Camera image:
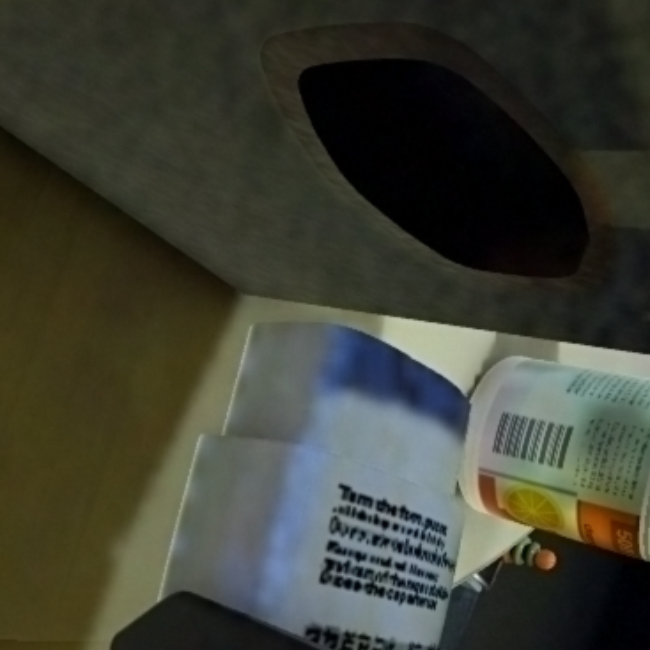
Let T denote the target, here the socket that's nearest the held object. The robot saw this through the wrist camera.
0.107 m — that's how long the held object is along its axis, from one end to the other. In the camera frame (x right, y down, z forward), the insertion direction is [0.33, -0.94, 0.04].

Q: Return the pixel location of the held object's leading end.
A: x=370, y=377
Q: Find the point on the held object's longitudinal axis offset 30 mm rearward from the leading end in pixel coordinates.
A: x=322, y=587
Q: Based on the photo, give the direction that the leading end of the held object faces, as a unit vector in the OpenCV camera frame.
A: [0.22, -0.97, 0.11]
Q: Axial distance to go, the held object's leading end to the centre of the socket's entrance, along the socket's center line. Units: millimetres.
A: 18 mm
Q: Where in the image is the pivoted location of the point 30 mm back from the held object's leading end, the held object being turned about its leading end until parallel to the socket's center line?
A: x=299, y=580
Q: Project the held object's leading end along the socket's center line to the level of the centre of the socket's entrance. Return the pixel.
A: x=411, y=259
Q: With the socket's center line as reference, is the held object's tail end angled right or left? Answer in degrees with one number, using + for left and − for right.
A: -6
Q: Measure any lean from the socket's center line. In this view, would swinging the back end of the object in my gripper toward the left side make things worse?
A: No
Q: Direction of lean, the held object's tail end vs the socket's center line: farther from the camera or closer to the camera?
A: closer
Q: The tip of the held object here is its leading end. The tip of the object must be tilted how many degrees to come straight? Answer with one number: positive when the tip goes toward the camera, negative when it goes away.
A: +4°
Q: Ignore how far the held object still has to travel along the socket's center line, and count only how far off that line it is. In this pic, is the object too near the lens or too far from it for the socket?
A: Too far
